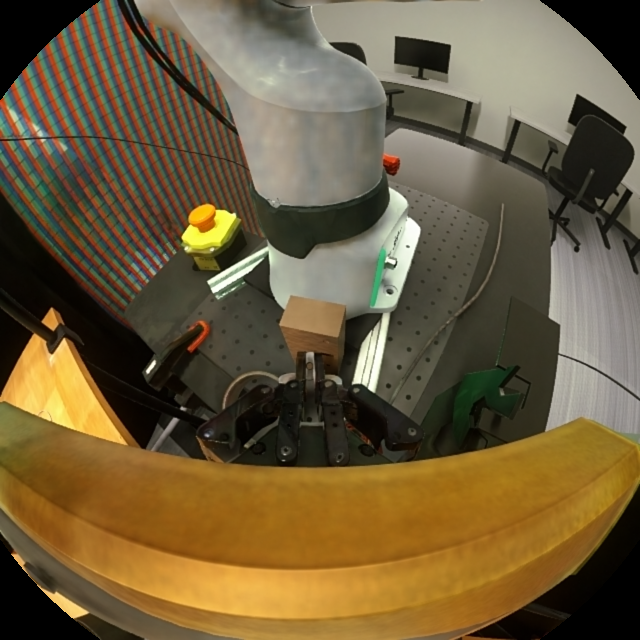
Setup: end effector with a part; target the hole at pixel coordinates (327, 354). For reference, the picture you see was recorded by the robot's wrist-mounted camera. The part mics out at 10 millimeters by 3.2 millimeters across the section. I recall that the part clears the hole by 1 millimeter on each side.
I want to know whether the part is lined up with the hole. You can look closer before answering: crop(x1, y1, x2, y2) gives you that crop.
crop(290, 300, 390, 400)
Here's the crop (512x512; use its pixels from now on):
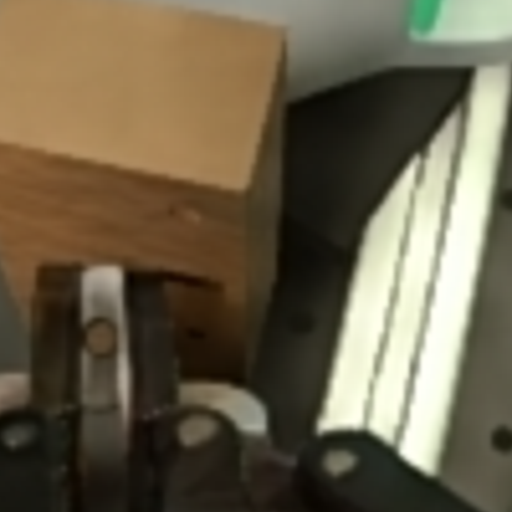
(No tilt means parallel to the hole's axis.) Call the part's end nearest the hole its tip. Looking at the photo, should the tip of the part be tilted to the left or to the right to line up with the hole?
To the right.
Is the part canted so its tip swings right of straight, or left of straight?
Left
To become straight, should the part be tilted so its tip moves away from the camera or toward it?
It should be tilted so its tip moves away from the camera.
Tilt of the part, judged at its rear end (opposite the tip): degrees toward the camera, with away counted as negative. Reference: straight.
-15.6°
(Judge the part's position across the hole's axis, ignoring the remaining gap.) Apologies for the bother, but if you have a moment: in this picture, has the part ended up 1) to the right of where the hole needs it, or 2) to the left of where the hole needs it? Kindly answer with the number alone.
2
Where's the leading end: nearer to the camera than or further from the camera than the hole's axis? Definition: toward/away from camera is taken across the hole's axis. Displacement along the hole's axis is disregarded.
nearer
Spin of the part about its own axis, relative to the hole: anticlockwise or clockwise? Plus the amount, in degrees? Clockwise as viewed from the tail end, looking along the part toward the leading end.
Unclear from this view: somewhere between 20.0° clockwise and 19.0° anticlockwise. I'd look again from closer, or from another side.
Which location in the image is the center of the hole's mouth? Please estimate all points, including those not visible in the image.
x=190, y=280
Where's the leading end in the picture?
x=103, y=265
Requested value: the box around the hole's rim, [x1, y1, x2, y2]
[156, 267, 224, 292]
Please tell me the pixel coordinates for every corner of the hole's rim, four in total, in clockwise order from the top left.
x=156, y=267, x=223, y=281, x=224, y=292, x=158, y=278
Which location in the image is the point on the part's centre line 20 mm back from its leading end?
x=99, y=388
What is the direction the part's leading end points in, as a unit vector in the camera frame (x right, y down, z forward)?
[0.03, -0.98, 0.22]
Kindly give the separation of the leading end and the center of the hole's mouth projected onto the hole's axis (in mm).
7 mm
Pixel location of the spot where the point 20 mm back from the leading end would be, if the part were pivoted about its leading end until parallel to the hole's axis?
x=70, y=378
